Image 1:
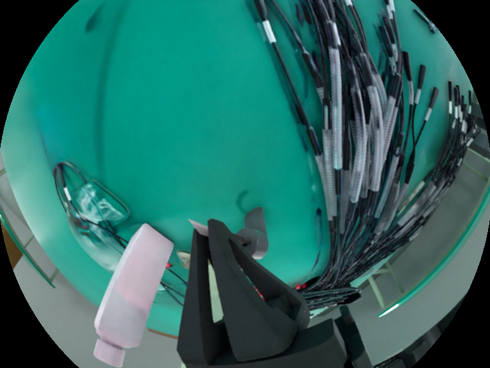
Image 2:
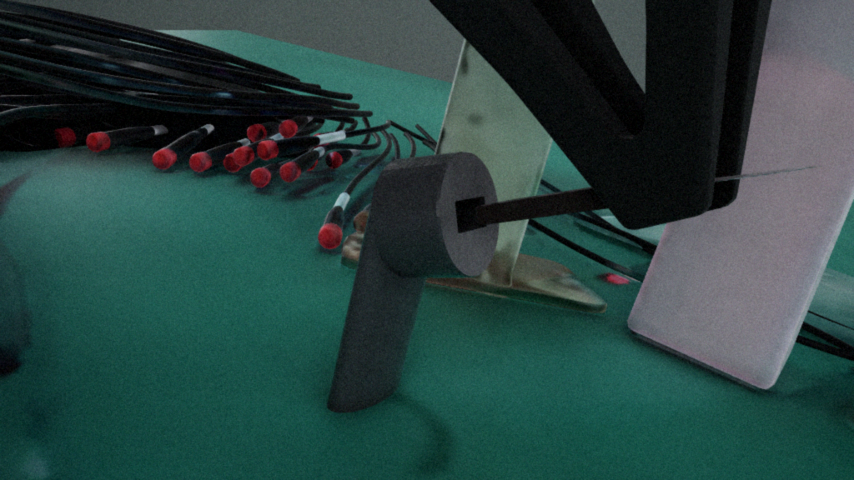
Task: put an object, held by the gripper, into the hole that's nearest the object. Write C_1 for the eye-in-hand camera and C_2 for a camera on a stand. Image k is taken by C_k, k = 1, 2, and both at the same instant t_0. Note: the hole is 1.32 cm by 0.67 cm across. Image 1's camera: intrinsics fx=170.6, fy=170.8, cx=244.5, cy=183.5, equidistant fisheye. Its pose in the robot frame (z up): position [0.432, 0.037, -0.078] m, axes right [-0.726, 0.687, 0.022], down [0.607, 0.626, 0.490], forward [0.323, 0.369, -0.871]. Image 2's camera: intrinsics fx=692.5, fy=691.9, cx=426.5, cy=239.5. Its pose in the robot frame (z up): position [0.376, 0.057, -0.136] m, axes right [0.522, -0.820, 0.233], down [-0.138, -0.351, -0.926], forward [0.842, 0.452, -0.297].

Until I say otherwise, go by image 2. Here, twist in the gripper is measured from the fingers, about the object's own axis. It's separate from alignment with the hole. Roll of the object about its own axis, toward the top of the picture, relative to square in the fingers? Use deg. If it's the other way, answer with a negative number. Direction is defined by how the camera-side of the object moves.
0
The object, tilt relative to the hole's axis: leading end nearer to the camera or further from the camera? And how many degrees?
11° further
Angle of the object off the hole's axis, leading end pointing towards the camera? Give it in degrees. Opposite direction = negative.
-11
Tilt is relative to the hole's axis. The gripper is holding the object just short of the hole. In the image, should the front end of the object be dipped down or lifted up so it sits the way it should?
up
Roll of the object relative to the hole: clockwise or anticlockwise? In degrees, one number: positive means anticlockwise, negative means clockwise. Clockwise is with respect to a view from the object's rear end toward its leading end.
1
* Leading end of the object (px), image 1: [241, 242]
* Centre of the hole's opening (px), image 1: [244, 243]
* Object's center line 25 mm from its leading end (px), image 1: [224, 237]
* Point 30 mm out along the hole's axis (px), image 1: [217, 236]
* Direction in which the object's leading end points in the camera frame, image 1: [0.46, 0.44, 0.78]
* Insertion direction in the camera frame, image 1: [0.62, 0.39, 0.68]
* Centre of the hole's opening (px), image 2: [471, 214]
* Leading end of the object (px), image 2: [488, 213]
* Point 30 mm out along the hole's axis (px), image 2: [610, 205]
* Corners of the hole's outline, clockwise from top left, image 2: [454, 201], [484, 196], [487, 226], [458, 233]
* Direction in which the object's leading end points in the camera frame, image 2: [-0.73, 0.09, 0.68]
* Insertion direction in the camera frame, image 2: [-0.85, 0.04, 0.53]
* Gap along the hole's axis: 4 mm
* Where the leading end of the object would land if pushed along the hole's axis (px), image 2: [472, 214]
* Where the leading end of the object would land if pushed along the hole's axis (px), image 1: [244, 243]
